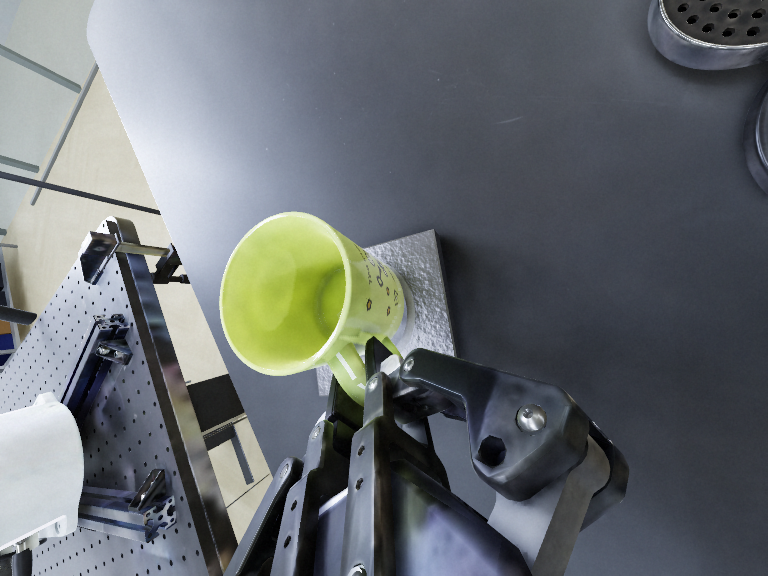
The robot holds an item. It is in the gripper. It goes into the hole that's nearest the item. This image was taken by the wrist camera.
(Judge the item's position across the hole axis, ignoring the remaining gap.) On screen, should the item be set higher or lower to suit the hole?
lower
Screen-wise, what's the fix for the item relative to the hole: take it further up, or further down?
Take it further down on the screen.
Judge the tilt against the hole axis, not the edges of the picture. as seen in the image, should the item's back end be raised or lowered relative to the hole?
it should be lowered.
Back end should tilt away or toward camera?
away
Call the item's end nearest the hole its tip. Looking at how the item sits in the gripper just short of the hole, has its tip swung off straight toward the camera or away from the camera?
Its tip has swung 3° away from the camera.
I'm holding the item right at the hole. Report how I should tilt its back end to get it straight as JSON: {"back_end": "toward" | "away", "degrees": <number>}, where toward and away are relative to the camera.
{"back_end": "away", "degrees": 3}
